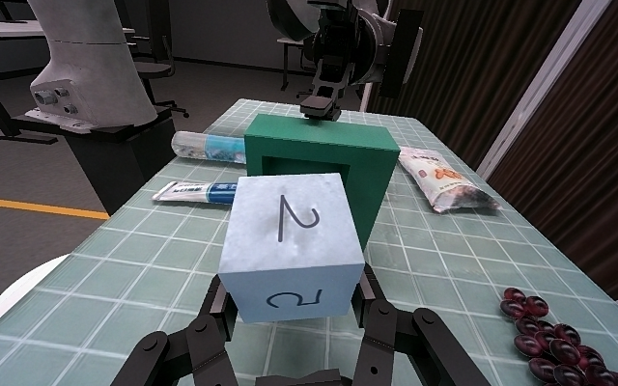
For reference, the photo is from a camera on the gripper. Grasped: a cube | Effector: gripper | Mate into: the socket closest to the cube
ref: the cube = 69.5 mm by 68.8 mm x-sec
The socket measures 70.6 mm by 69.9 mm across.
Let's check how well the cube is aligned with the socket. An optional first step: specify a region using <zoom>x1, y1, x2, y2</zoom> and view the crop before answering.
<zoom>160, 60, 430, 330</zoom>
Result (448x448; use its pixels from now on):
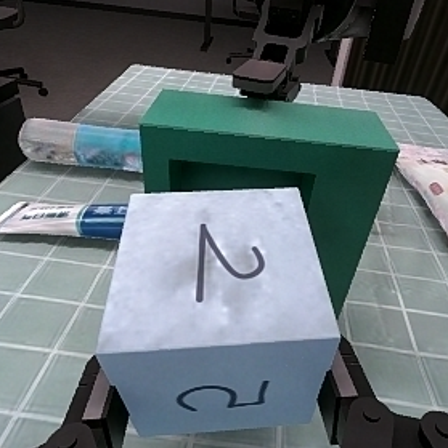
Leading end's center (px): (218, 246)
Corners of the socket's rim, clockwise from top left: (168, 158), (316, 174), (292, 277), (172, 266)
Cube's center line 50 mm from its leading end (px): (222, 342)
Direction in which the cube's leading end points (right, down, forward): [-0.08, -0.68, 0.73]
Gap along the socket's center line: 23.1 mm
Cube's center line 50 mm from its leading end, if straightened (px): (205, 333)
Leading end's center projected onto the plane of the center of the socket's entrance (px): (223, 218)
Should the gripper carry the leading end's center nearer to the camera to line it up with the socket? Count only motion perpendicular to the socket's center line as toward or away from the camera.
No
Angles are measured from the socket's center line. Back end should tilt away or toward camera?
toward
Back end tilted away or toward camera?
away
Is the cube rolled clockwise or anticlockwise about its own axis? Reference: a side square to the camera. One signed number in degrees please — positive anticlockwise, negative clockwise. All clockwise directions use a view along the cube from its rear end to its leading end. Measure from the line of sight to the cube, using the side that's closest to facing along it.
+0.8
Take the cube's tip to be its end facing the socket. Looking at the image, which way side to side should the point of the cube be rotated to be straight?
Right
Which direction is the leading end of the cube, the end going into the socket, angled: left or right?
left
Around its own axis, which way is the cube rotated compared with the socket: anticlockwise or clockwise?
Anticlockwise
